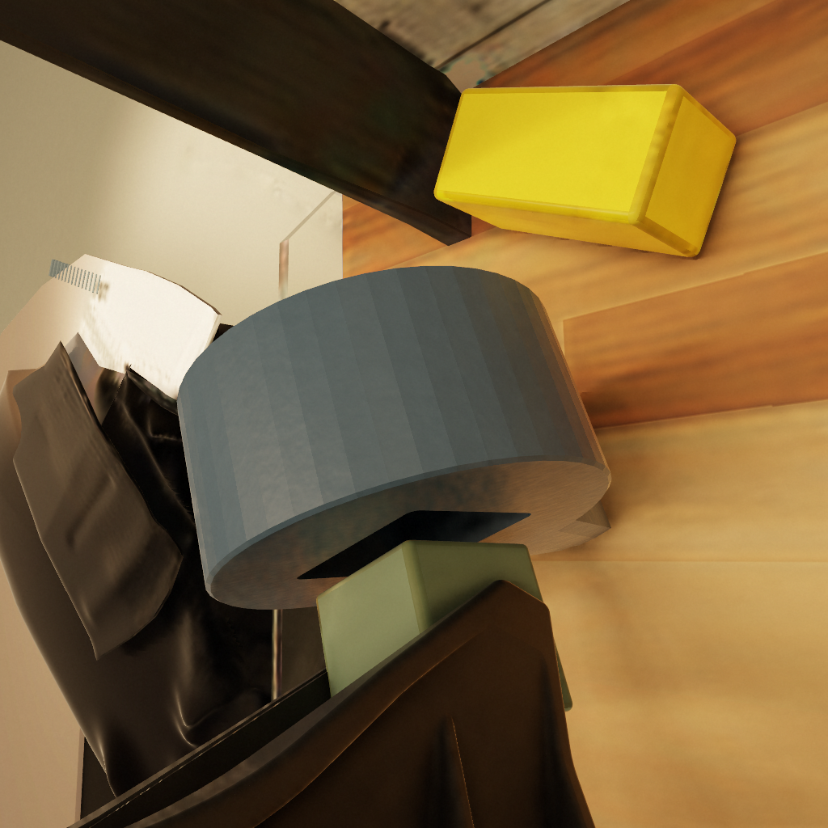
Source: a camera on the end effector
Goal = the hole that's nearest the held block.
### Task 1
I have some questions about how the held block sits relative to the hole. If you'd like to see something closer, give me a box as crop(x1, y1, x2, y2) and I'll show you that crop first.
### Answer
crop(250, 280, 660, 690)
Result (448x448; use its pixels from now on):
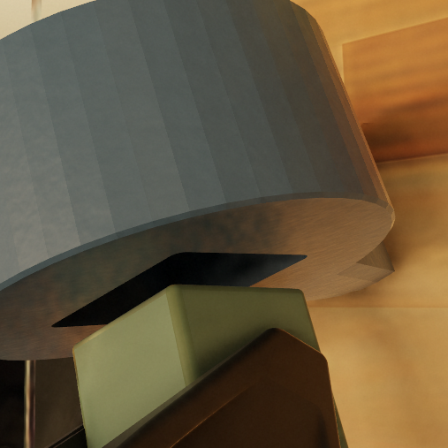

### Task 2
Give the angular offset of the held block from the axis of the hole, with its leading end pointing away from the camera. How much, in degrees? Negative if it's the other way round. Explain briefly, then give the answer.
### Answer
Leading end at (186,316)
10 mm back along its center line: (199,374)
If it were straight, that would be at (202,374)
The difference has a component of 0.4 px closer to the camera
At about 0.87 px/mm, that's 0.4 / 0.87 = 0.5 mm
Its rear end leans asin(0.5 / 10) = 3° that way, so its leading end points farther from the camera
Answer: +3

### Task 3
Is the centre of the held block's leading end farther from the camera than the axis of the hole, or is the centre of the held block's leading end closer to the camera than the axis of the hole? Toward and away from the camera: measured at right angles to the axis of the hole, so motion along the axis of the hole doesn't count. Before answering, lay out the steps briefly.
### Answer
Leading end at (186,316), hole at (180,291)
Gap along the axis ≈ 3.9 mm
Pushed straight in, it lands at (180,294)
Its miss has a component of 2.5 px farther from the camera
Scale that way ≈ 1.39 px/mm
Offset = 2.5 / 1.39 = 1.8 mm
Answer: farther

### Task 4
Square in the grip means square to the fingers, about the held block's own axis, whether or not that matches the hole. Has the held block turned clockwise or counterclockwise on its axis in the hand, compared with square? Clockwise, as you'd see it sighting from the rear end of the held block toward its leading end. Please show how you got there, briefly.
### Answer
Across its leading end, its midline runs from (115,315) to (248,316)
Square in the fingers, that would run from (118,313) to (245,317)
So it's rolled about 4° counterclockwise
Answer: counterclockwise

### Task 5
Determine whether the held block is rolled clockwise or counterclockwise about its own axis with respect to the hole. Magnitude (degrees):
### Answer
counterclockwise, 5 deg

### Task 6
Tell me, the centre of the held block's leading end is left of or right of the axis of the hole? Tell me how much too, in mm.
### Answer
left, 0.2 mm

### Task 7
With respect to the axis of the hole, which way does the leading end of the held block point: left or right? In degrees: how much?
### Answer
right, 3 deg

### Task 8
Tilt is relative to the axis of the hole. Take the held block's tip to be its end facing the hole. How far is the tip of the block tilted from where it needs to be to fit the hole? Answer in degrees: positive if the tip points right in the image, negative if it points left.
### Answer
+3°

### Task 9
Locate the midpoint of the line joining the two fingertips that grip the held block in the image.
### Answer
(223,373)

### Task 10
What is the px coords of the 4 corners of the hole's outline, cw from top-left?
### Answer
(46,328), (177,251), (312,254), (183,320)

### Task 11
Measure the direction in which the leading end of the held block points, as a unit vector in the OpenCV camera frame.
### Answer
[-0.21, -0.87, 0.44]

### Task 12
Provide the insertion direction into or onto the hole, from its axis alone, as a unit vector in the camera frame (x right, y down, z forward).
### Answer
[-0.26, -0.88, 0.39]
